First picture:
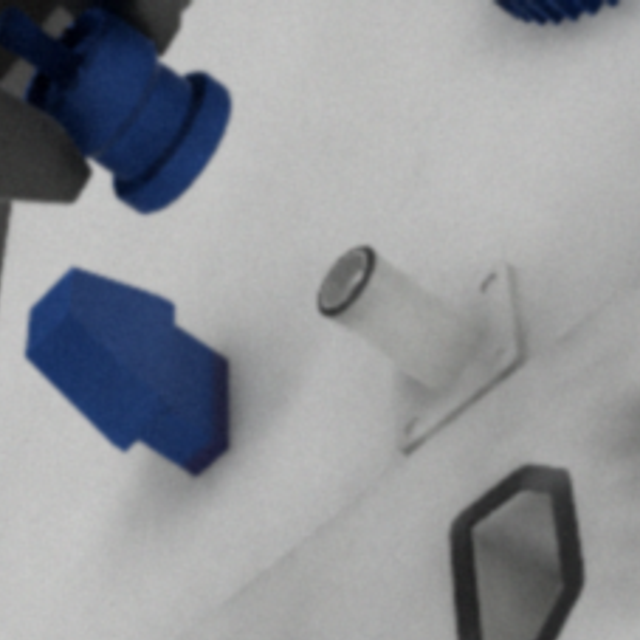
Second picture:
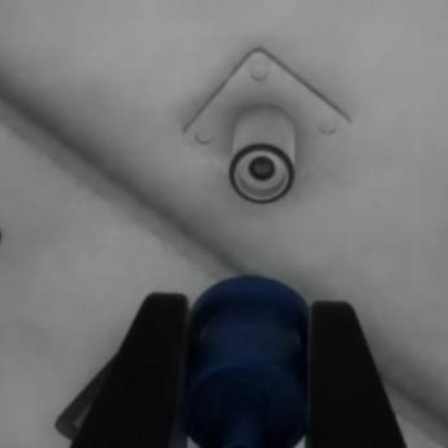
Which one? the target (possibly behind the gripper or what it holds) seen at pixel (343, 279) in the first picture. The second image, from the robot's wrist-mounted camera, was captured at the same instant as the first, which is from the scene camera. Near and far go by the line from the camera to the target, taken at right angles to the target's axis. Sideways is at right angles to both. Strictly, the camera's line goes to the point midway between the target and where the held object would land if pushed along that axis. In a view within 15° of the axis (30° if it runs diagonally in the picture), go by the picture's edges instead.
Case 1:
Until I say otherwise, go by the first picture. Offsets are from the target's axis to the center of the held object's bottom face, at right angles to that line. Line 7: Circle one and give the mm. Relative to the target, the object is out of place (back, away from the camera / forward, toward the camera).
Forward, toward the camera, 7.5 mm
